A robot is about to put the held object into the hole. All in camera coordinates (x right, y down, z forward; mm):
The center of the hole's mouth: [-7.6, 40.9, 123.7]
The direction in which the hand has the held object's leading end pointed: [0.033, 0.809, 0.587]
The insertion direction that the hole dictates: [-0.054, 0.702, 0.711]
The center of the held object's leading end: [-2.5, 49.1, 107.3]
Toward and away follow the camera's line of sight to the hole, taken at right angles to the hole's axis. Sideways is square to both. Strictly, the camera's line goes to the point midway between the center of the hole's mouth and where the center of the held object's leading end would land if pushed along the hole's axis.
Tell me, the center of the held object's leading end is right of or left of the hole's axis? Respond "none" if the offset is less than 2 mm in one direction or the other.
Right

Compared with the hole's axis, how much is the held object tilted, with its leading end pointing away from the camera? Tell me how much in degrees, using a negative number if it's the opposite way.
-9

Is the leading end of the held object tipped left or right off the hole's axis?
Right

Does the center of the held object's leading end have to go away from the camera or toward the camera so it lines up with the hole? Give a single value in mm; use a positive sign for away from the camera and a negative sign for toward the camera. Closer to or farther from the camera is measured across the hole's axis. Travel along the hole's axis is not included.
17
